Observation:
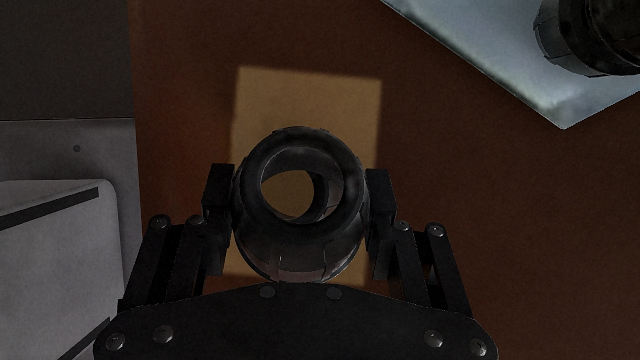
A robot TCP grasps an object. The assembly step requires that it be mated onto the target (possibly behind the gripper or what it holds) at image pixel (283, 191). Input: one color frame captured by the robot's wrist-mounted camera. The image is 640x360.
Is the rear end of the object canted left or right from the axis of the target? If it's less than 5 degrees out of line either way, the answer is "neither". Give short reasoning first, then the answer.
Leading end at (298, 222)
30 mm back along its center line: (300, 198)
If it were straight, that would be at (286, 244)
The difference has a component of 13.4 px right
At about 3.27 px/mm, that's 13.4 / 3.27 = 4.1 mm
Its rear end leans asin(4.1 / 30) = 8° that way, so its leading end points left
=> Right
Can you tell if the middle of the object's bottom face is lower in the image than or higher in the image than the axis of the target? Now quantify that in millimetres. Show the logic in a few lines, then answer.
Leading end at (298, 222), target at (283, 191)
Gap along the axis ≈ 12.5 mm
Pushed straight on, it lands at (302, 214)
Its miss has a component of 23.2 px down in the image
Scale that way ≈ 2.56 px/mm
Offset = 23.2 / 2.56 = 9.1 mm
=> Lower, 9.1 mm
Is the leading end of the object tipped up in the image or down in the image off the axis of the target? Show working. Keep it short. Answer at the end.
Leading end at (298, 222)
30 mm back along its center line: (300, 198)
If it were straight, that would be at (286, 244)
The difference has a component of 43.7 px up in the image
At about 3.23 px/mm, that's 43.7 / 3.23 = 13.5 mm
Its rear end leans asin(13.5 / 30) = 27° that way, so its leading end points down in the image
=> Down
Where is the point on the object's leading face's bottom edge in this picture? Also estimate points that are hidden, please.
(299, 288)
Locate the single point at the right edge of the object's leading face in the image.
(363, 225)
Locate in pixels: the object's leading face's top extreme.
(297, 161)
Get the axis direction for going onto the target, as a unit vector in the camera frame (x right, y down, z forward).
[0.08, -0.14, 0.99]
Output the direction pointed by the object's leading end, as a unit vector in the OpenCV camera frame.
[-0.06, 0.32, 0.95]
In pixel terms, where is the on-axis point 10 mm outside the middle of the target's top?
(279, 196)
